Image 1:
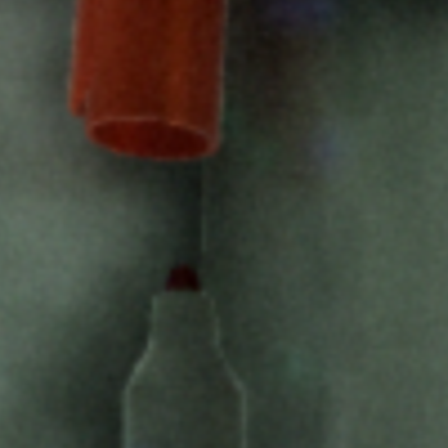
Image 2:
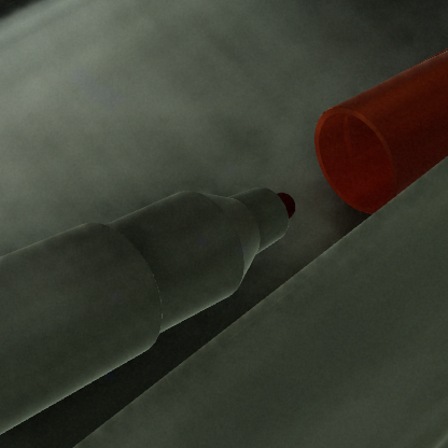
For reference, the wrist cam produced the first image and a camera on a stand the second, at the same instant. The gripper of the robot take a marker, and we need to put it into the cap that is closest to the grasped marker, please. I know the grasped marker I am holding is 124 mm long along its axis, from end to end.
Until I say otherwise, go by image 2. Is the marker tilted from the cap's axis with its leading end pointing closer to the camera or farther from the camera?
farther

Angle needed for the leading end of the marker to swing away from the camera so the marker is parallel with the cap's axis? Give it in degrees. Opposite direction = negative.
-7.9

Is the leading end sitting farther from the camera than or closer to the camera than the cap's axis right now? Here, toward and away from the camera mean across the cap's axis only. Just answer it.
closer

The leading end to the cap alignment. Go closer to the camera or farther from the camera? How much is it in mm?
farther, 5.2 mm

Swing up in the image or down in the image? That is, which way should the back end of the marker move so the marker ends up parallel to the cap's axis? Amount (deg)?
down, 2.3°

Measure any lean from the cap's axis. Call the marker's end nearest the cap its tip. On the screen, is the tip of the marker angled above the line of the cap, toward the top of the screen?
No
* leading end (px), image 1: (182, 267)
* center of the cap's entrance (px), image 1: (151, 139)
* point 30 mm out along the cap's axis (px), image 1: (130, 373)
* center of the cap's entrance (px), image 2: (354, 160)
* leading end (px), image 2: (289, 202)
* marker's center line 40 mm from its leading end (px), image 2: (43, 321)
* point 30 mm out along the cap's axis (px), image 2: (188, 252)
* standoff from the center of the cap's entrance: 16.5 mm
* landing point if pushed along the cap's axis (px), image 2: (378, 153)
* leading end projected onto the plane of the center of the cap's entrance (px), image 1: (193, 138)

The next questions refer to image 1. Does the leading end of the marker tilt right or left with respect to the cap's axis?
left

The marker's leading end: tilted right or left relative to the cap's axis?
left
